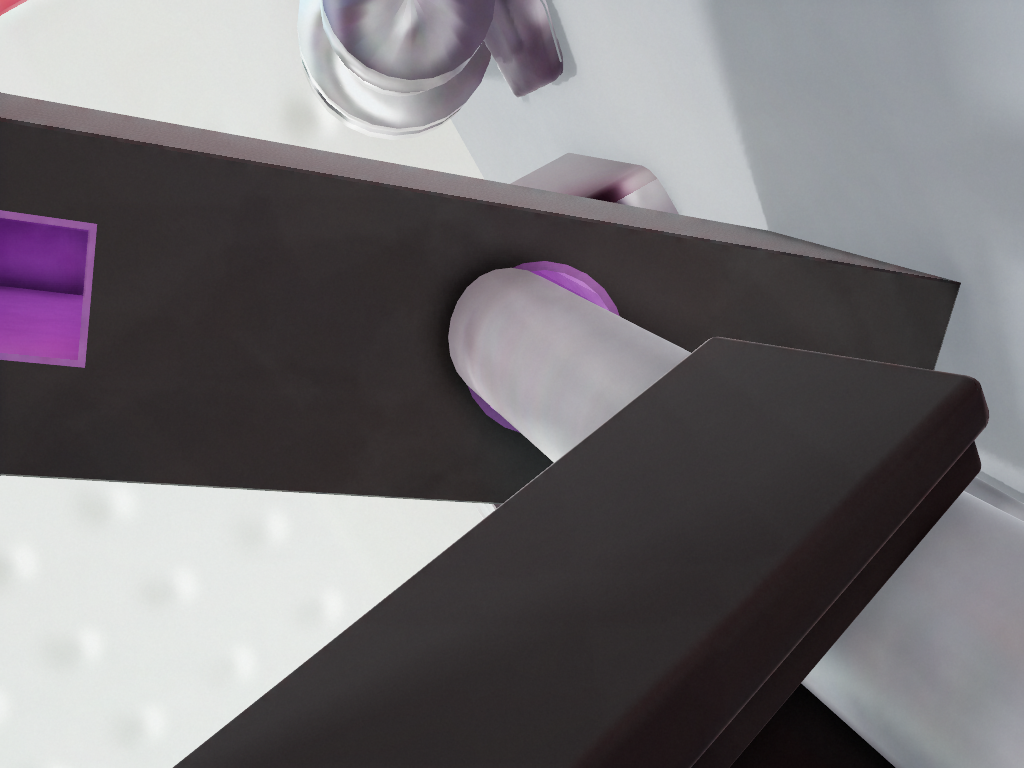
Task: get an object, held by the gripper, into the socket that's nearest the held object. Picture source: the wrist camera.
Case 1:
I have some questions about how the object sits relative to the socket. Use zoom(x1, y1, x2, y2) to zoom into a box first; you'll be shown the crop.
zoom(210, 100, 680, 570)
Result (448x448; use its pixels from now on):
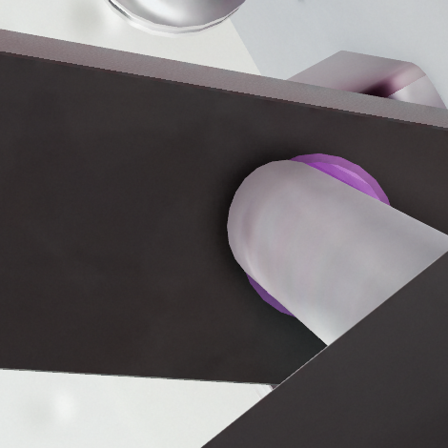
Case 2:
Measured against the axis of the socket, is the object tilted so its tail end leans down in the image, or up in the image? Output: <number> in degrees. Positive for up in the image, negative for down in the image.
-1
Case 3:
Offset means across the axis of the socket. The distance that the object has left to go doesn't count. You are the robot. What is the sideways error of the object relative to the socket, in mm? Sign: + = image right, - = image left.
-7 mm
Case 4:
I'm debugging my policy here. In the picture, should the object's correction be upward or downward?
Downward
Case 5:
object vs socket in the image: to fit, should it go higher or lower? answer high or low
low
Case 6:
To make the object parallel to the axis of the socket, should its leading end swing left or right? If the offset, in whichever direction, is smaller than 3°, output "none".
right
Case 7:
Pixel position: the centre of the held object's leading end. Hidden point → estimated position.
(284, 222)
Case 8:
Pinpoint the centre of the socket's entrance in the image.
(320, 239)
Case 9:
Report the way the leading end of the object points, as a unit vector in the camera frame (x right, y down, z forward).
[-0.37, -0.30, 0.88]
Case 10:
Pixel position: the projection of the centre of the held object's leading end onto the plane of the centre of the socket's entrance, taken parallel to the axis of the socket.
(279, 218)
